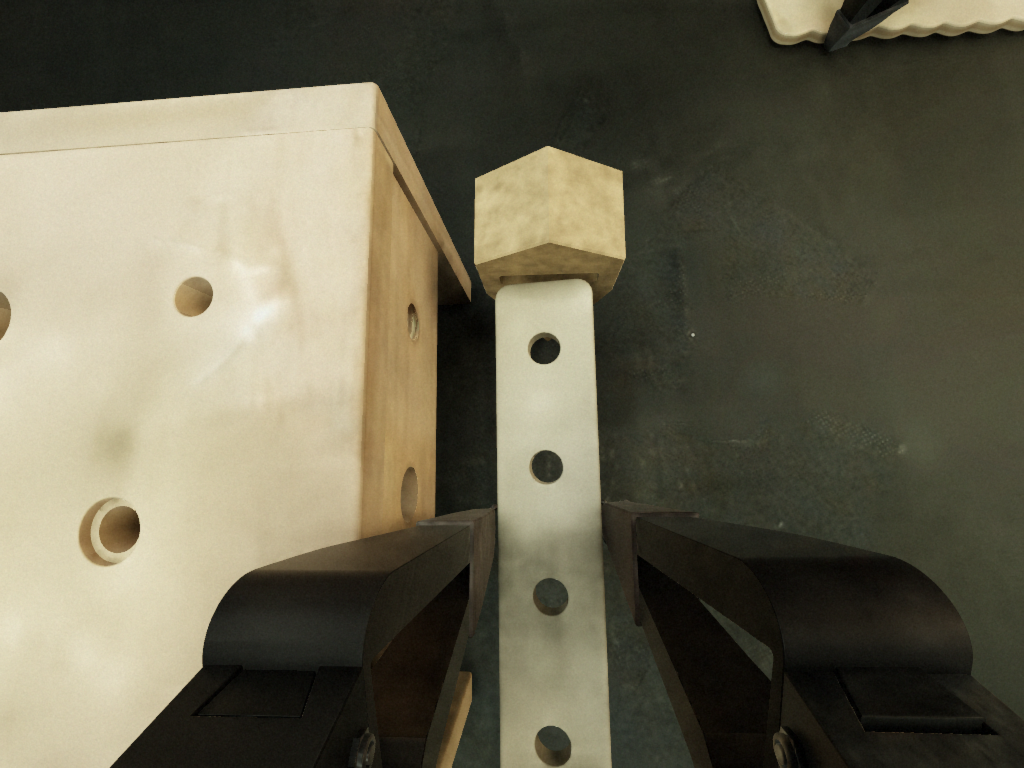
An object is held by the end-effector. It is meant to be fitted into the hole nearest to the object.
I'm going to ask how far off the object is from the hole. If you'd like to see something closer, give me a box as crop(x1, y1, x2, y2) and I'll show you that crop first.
crop(380, 180, 790, 590)
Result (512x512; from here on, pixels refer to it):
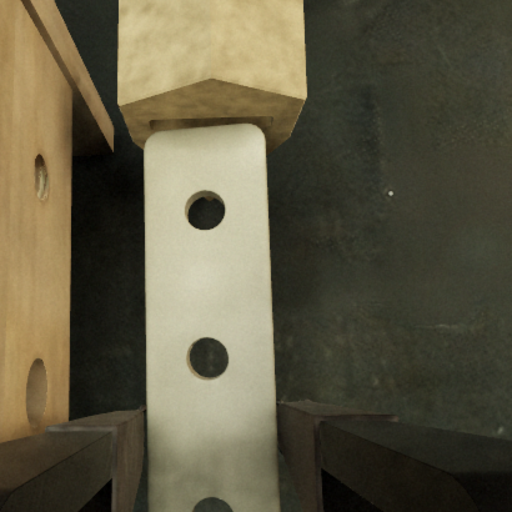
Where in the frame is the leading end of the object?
(204, 129)
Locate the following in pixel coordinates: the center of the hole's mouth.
(210, 123)
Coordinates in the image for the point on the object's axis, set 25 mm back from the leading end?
(206, 225)
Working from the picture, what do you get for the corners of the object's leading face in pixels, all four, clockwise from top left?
(149, 128), (259, 120), (258, 130), (153, 137)
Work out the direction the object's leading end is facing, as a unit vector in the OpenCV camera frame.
[-0.01, -0.99, 0.14]
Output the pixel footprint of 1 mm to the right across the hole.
3.9
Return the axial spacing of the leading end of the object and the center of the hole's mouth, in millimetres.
1.4
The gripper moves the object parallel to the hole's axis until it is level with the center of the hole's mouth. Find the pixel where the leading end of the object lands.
(204, 124)
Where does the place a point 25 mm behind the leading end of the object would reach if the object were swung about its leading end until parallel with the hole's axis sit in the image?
(205, 225)
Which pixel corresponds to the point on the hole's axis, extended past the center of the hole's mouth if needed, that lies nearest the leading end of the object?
(210, 128)
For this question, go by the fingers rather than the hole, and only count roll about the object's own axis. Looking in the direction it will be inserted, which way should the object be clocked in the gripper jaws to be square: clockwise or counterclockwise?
Clockwise
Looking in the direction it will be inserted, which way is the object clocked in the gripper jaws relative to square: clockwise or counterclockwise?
Counterclockwise
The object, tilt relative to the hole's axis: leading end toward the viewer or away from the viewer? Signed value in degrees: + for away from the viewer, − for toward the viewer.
0
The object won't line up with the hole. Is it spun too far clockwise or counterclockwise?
It's spun 5° too far counterclockwise.
